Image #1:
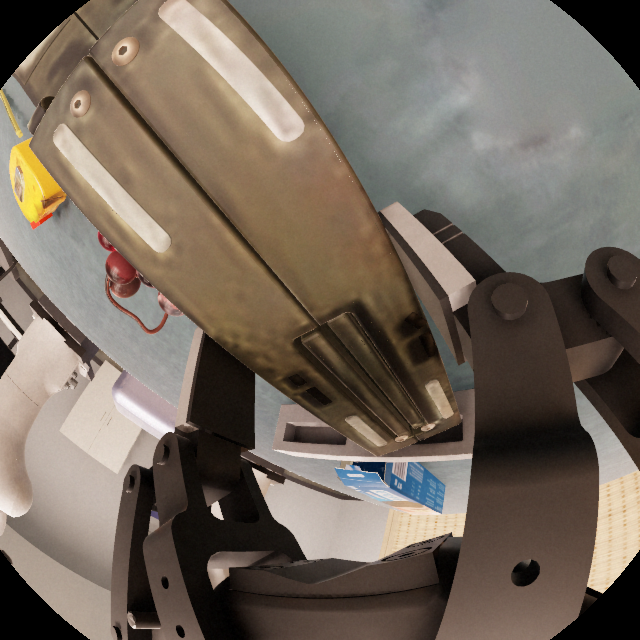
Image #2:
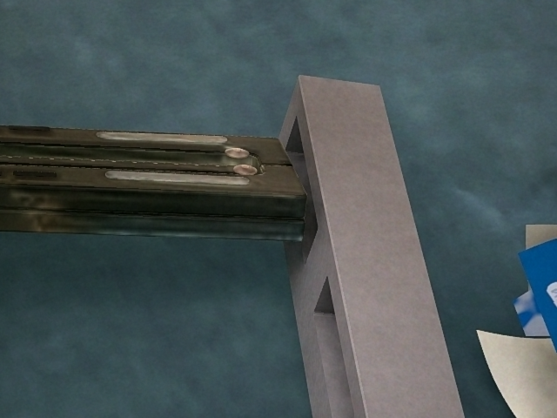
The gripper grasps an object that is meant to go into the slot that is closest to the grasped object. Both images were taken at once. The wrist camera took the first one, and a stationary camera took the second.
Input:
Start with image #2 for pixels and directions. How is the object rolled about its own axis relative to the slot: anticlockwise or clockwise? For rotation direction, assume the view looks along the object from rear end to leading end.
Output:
anticlockwise
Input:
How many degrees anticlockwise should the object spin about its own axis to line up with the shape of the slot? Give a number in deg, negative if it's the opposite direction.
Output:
-20
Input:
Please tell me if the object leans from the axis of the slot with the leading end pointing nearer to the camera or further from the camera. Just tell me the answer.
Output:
nearer
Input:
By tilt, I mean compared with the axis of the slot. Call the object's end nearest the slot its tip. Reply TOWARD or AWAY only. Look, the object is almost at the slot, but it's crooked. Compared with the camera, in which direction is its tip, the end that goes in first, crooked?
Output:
TOWARD
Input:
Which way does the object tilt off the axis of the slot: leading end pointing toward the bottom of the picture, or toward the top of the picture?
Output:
up
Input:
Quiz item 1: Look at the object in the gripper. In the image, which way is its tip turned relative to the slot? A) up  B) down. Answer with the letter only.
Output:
A
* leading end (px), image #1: (415, 430)
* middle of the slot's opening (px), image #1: (417, 431)
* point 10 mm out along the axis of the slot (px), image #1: (413, 428)
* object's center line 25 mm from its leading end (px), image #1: (404, 416)
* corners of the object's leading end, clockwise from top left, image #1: (372, 435), (453, 401), (462, 422), (377, 457)
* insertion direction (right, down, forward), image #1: [0.53, 0.54, 0.65]
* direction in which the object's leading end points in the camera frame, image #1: [0.52, 0.62, 0.59]
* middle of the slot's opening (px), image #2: (300, 188)
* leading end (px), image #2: (291, 187)
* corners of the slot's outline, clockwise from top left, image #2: (296, 114), (318, 227), (304, 265), (284, 152)
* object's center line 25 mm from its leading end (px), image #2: (215, 184)
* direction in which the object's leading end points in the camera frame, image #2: [0.98, 0.04, 0.19]
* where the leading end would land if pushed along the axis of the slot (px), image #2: (300, 188)
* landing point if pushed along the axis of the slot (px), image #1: (417, 431)
